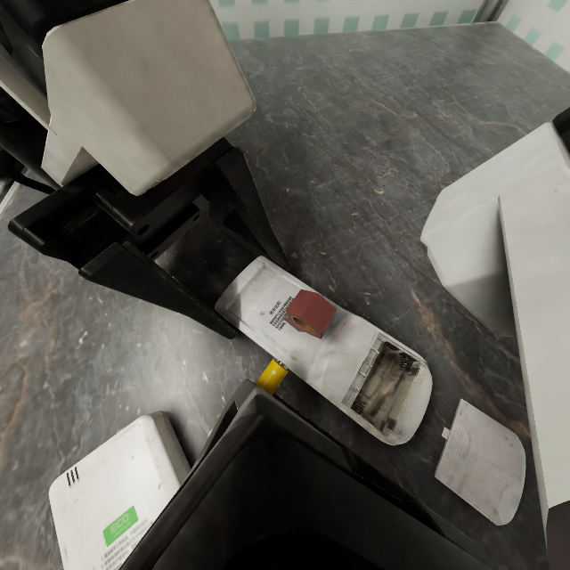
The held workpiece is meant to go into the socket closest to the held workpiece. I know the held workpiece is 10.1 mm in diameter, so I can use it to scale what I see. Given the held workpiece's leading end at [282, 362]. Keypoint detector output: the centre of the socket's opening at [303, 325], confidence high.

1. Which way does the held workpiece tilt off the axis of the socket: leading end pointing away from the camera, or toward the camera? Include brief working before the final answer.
If it were straight, the held workpiece would be seen about 89° from end-on
It's seen about 97° from end-on
Its rear end leans 97 - 89 = 8° away from the camera, so its leading end points toward the camera
=> toward
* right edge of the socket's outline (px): [313, 332]
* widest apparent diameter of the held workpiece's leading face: 20 px
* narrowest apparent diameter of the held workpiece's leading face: 3 px
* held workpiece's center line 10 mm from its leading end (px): [270, 378]
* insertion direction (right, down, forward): [0.59, -0.74, 0.32]
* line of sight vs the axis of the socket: 77°
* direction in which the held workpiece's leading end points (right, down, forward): [0.60, -0.78, 0.17]
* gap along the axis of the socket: 21.4 mm
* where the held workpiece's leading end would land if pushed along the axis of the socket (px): [305, 328]
